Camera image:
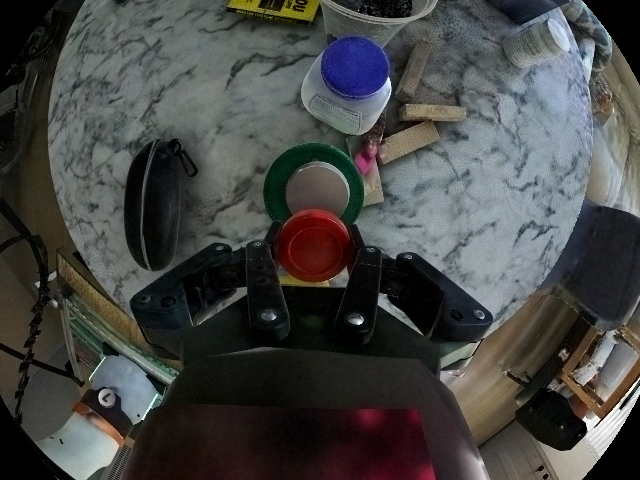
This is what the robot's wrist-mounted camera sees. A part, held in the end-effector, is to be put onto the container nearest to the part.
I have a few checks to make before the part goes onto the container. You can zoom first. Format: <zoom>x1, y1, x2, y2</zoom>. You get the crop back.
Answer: <zoom>210, 90, 450, 330</zoom>
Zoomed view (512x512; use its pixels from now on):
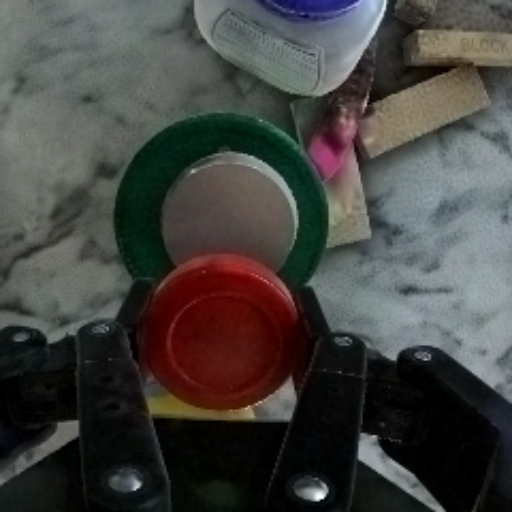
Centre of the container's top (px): (228, 229)
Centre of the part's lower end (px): (222, 325)
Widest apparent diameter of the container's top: 133 px
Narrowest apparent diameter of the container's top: 129 px
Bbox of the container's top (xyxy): [162, 162, 295, 292]
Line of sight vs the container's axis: 8 degrees
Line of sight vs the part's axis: 23 degrees
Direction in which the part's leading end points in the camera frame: [0.00, -0.39, 0.92]
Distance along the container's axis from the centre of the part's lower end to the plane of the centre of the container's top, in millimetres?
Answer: Can't tell exactly from nearly end-on: roughly 0 to 11 mm. A side view would settle it.
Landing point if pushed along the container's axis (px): (223, 316)
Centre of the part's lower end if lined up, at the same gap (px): (228, 233)
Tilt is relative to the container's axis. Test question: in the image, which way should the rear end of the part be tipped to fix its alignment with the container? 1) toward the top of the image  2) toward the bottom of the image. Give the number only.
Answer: 1
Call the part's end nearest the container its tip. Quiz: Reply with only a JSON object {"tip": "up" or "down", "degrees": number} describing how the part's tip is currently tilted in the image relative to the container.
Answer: {"tip": "up", "degrees": 5}
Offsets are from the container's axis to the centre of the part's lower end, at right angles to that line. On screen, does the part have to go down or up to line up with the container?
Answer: Up
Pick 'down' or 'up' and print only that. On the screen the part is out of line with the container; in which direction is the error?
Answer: down
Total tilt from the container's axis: 5 degrees
